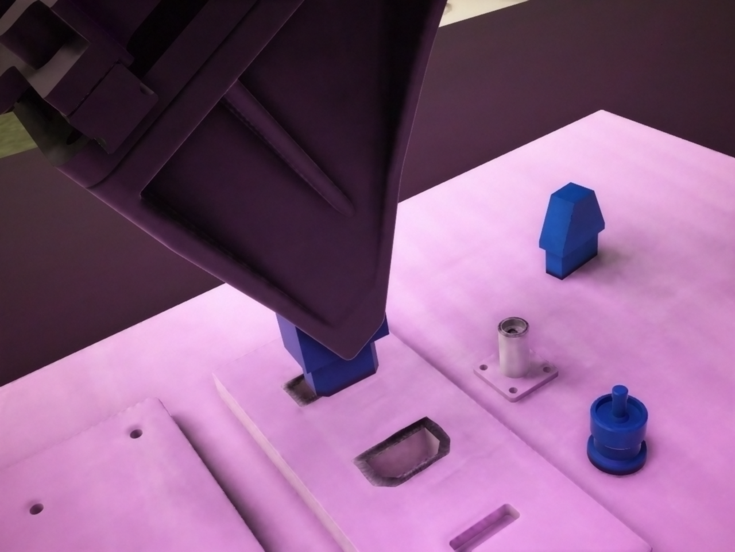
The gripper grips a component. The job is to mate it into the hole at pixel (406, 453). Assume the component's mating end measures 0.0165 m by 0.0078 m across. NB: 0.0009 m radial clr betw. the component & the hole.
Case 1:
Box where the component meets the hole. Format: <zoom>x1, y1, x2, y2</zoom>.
<zoom>230, 230, 530, 530</zoom>
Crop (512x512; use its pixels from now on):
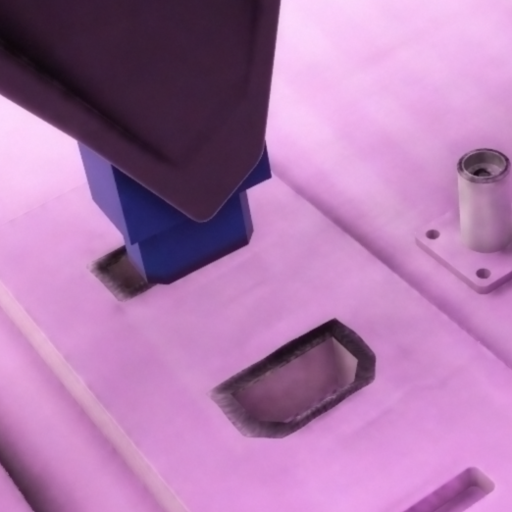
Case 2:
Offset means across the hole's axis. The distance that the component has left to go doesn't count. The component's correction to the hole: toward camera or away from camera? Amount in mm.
Toward camera, 5 mm.
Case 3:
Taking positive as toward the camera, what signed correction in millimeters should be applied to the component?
+5 mm
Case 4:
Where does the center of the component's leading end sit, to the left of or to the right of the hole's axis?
Left
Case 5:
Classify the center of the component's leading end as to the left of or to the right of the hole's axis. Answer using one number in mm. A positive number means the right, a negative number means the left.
-11
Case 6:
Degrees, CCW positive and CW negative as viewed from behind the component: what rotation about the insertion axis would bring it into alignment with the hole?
4°
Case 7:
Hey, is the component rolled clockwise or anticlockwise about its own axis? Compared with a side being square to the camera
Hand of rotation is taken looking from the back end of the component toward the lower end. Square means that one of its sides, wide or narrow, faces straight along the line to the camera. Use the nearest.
Anticlockwise
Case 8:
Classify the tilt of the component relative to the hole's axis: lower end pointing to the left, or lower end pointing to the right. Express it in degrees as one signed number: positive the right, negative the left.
1
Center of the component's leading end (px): (195, 249)
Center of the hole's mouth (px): (301, 381)
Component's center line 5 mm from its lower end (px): (188, 221)
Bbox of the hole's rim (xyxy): [232, 337, 357, 421]
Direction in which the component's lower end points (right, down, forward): [0.15, 0.82, 0.56]
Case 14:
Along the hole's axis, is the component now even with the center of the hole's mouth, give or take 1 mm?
No
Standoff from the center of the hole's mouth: 23 mm
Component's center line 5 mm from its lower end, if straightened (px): (189, 221)
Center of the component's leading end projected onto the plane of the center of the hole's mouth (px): (218, 368)
